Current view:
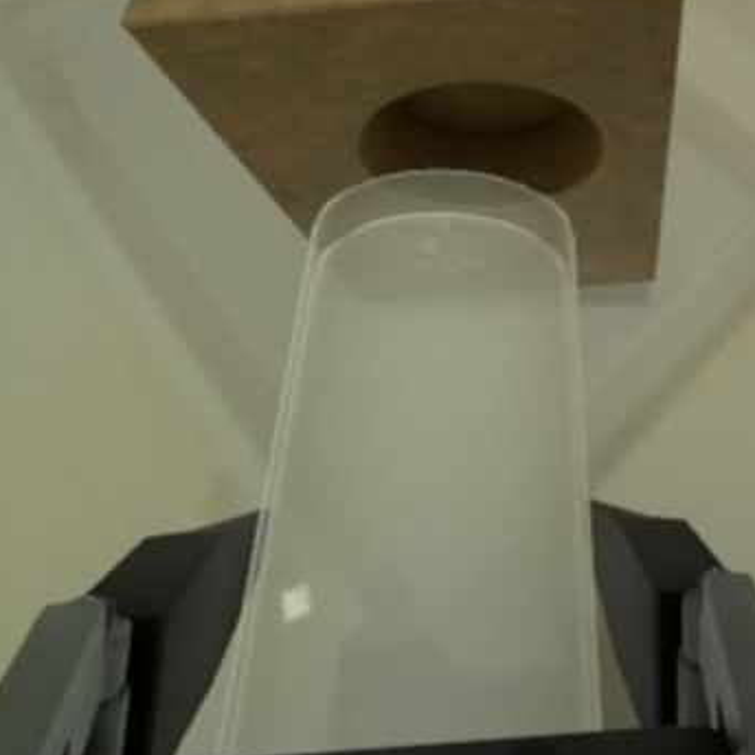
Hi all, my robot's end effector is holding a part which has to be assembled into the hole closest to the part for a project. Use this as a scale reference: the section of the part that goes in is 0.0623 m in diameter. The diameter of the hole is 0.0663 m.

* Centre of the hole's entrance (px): (482, 155)
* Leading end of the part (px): (447, 229)
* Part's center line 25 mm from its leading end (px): (441, 329)
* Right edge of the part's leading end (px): (566, 231)
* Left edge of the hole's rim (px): (358, 152)
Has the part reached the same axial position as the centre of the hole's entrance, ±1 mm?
No
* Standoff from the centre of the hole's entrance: 24.9 mm
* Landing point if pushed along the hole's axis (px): (451, 144)
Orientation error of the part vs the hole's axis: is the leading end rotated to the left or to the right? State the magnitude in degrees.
Right, 0.7 degrees
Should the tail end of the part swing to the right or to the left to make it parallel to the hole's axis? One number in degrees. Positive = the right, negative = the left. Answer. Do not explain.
0.7
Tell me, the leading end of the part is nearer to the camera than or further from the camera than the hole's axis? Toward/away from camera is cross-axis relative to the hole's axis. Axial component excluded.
Nearer
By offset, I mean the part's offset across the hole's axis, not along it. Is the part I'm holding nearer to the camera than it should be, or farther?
It's nearer than it should be.
